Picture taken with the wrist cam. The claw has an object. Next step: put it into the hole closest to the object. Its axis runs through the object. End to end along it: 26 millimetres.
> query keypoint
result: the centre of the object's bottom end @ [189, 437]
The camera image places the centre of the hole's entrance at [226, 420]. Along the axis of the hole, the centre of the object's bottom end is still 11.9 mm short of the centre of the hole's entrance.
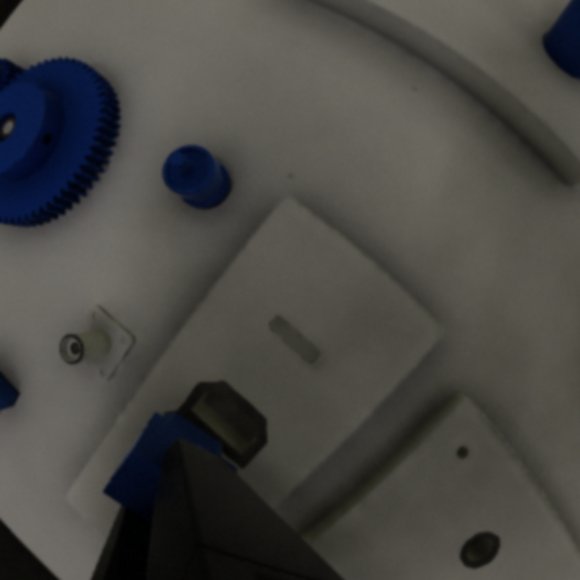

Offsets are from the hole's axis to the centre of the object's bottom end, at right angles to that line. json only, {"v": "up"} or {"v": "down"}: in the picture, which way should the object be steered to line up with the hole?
{"v": "up"}
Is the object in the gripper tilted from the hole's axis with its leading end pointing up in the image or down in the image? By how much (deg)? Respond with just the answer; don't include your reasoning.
Up, 9 degrees
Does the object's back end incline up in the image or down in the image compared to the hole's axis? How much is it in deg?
Down, 9 degrees
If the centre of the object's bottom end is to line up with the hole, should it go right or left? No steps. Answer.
Right
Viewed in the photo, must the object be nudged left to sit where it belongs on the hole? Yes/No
No
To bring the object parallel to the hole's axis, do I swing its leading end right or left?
Right
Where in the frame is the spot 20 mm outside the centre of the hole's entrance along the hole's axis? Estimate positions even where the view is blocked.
[203, 446]
